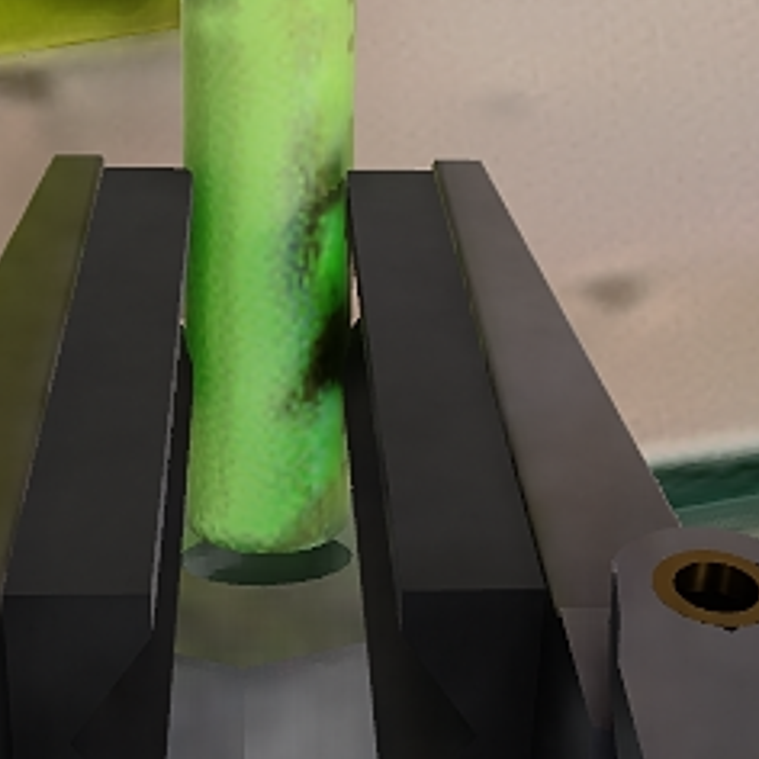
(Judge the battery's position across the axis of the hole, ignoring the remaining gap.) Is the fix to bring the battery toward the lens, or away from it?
Toward the lens, 4 mm.
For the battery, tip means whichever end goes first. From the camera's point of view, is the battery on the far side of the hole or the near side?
The far side
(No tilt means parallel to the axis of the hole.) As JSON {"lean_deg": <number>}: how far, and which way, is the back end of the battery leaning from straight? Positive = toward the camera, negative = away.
{"lean_deg": 4}
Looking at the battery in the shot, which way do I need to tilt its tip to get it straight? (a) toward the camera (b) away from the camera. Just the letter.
a
